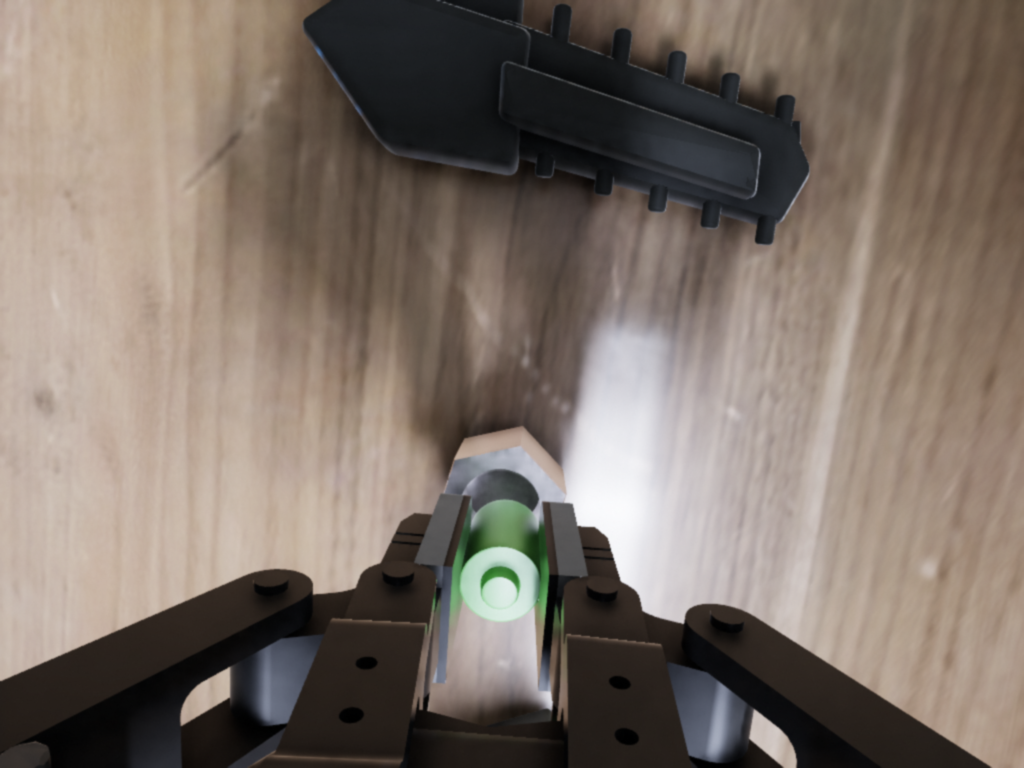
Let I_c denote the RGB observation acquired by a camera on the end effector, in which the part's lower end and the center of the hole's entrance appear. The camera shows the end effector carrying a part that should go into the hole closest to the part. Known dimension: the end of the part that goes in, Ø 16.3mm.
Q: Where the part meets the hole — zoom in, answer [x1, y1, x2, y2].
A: [390, 420, 610, 640]
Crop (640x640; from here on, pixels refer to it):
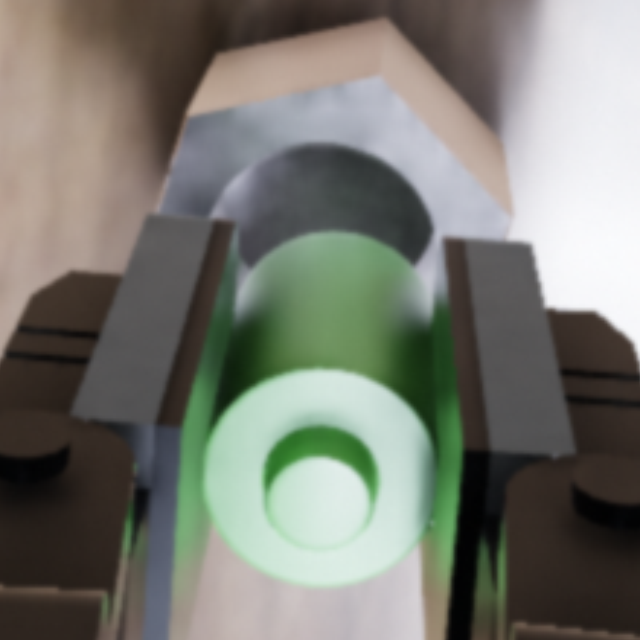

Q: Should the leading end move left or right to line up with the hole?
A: left

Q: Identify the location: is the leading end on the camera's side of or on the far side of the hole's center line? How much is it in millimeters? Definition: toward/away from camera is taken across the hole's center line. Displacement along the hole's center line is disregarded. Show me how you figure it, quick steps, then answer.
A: Leading end at (335, 326), hole at (320, 257)
Gap along the axis ≈ 3.9 mm
Pushed straight in, it lands at (337, 310)
Its miss has a component of 49.7 px away from the camera
Scale that way ≈ 12.03 px/mm
Offset = 49.7 / 12.03 = 4.1 mm
Answer: far side, 4.1 mm

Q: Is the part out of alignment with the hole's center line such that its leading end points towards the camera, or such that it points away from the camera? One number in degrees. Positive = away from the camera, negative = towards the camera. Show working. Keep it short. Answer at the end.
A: If it were straight, the part would be seen about 19° from end-on
It's seen about 24° from end-on
Its back end leans 24 - 19 = 5° away from the camera, so its leading end points towards the camera
Answer: -5

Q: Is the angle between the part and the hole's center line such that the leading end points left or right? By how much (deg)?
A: left, 1 degree
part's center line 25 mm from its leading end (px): (320, 483)
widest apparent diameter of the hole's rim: 236 px
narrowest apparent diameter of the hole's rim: 226 px
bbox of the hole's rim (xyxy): [203, 142, 438, 371]
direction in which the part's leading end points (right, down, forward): [0.03, -0.22, 0.98]
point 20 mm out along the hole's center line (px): (306, 339)
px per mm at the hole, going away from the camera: 12.1
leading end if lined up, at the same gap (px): (318, 271)
